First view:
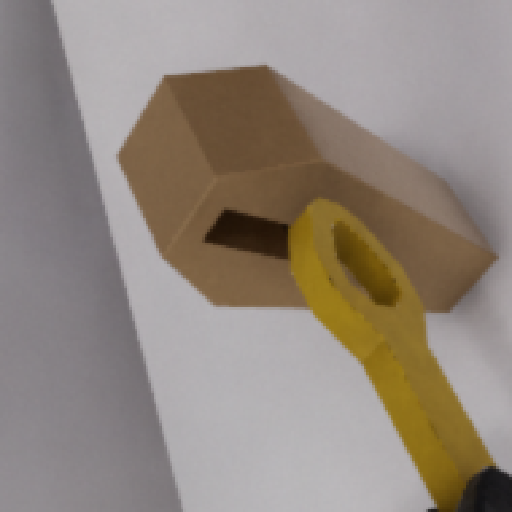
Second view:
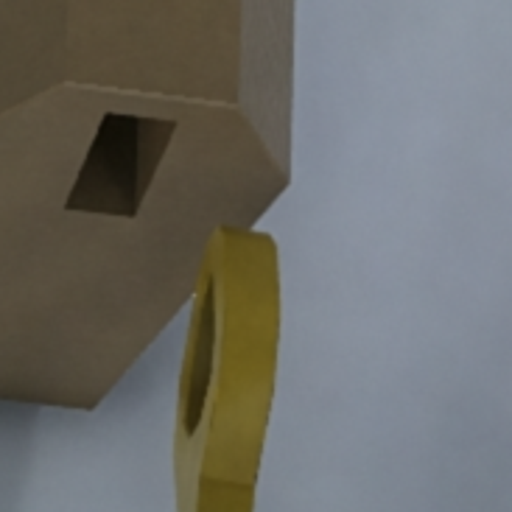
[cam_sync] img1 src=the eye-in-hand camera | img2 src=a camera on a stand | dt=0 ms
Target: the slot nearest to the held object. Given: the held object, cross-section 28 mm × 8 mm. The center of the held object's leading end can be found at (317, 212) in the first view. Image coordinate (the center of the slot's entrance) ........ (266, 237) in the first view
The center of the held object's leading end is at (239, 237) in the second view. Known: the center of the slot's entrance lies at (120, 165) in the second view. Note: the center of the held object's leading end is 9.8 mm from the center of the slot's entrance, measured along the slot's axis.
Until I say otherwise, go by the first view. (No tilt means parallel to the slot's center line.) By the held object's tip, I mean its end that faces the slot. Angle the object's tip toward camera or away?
away
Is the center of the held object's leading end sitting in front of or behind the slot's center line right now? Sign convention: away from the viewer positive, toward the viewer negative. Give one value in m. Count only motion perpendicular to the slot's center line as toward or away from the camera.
-0.0113
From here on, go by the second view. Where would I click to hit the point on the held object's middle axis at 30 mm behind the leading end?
(222, 429)
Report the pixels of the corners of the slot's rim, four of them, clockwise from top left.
(105, 112), (178, 121), (134, 217), (63, 208)
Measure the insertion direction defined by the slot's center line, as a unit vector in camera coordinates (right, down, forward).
[0.03, -0.87, 0.49]
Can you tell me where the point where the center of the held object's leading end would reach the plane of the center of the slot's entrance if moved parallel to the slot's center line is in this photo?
(241, 176)
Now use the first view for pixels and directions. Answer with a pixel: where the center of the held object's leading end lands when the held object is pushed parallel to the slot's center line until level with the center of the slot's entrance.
(300, 182)
